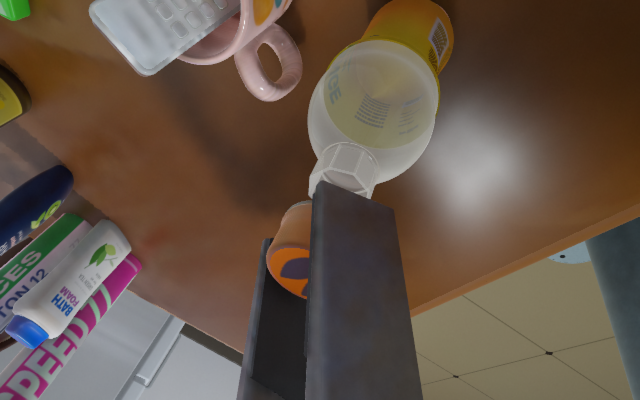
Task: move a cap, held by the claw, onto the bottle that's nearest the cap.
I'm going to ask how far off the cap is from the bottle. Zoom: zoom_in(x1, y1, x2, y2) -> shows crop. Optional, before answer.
zoom_in(200, 80, 420, 300)
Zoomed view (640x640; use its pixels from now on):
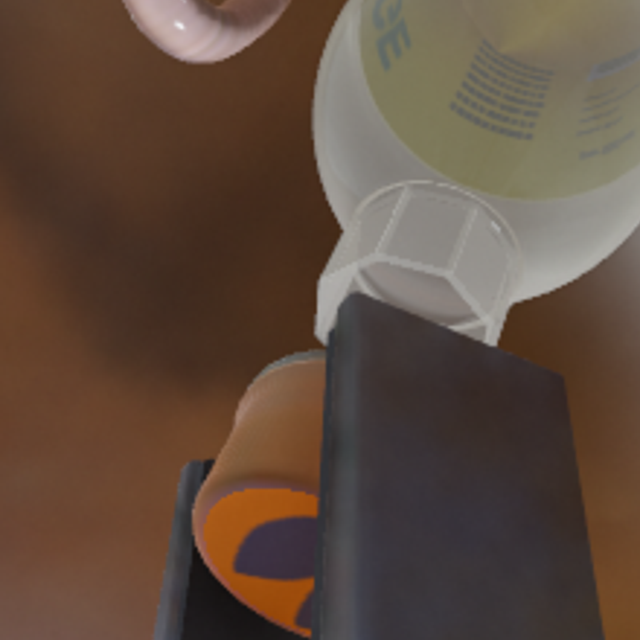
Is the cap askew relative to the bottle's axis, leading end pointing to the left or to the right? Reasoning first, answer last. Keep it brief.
Leading end at (365, 449)
10 mm back along its center line: (339, 506)
If it were straight, that would be at (342, 508)
The difference has a component of 3.7 px to the left
At about 8.21 px/mm, that's 3.7 / 8.21 = 0.5 mm
Its tail end leans asin(0.5 / 10) = 3° that way, so its leading end points to the right
Answer: right
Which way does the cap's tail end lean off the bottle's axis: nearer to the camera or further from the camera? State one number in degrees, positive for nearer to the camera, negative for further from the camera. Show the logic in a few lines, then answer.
Leading end at (365, 449)
10 mm back along its center line: (339, 506)
If it were straight, that would be at (342, 508)
The difference has a component of 0.3 px nearer to the camera
At about 4.89 px/mm, that's 0.3 / 4.89 = 0.1 mm
Its tail end leans asin(0.1 / 10) = 1° that way, so its leading end points further from the camera
Answer: 1
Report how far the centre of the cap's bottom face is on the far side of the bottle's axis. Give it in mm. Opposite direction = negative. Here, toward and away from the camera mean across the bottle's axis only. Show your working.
Leading end at (365, 449), bottle at (403, 331)
Gap along the axis ≈ 24.8 mm
Pushed straight on, it lands at (413, 325)
Its miss has a component of 9.5 px nearer to the camera
Scale that way ≈ 4.99 px/mm
Offset = 9.5 / 4.99 = 1.9 mm
Answer: -1.9
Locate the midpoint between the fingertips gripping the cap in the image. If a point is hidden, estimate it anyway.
(358, 430)
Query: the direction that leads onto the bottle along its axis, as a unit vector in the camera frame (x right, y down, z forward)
[0.29, -0.66, 0.70]
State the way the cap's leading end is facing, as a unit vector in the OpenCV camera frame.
[0.33, -0.64, 0.70]
